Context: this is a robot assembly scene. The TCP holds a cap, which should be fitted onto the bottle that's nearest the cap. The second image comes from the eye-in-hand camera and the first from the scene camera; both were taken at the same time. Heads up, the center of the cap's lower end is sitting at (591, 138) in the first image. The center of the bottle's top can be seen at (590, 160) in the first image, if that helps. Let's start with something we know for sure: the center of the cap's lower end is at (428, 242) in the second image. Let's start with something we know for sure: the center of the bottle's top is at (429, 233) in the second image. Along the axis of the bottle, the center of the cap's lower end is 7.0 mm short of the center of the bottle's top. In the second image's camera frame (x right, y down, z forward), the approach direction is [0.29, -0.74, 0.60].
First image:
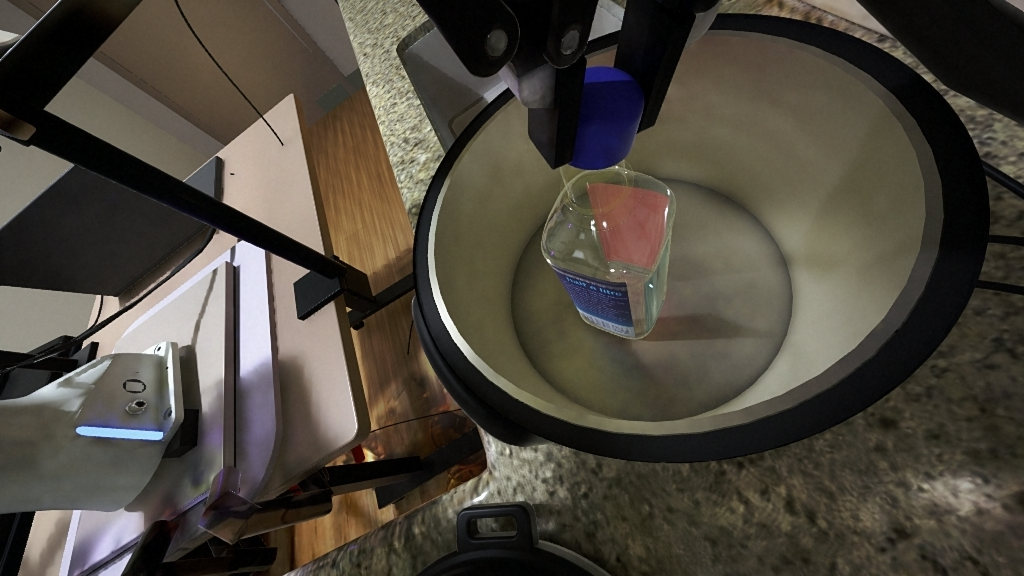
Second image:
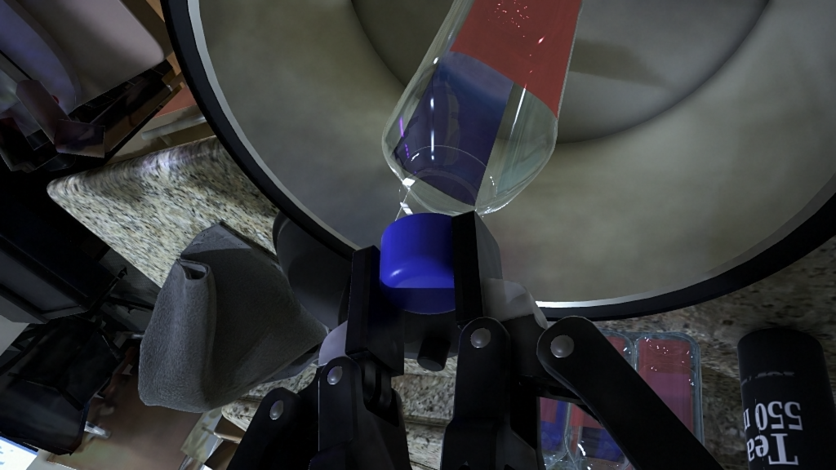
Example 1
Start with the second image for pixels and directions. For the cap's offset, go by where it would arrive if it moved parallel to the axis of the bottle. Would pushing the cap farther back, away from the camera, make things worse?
No
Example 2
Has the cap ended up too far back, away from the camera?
No
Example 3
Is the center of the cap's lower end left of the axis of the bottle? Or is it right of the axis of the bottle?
right
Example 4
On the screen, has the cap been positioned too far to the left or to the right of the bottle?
It has been positioned too far to the right.
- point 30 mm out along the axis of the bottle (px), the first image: (576, 95)
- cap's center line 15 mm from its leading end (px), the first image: (597, 104)
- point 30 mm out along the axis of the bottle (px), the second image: (402, 305)
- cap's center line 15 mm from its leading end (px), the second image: (428, 281)
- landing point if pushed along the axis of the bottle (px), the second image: (434, 226)
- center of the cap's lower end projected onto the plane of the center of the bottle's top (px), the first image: (594, 152)
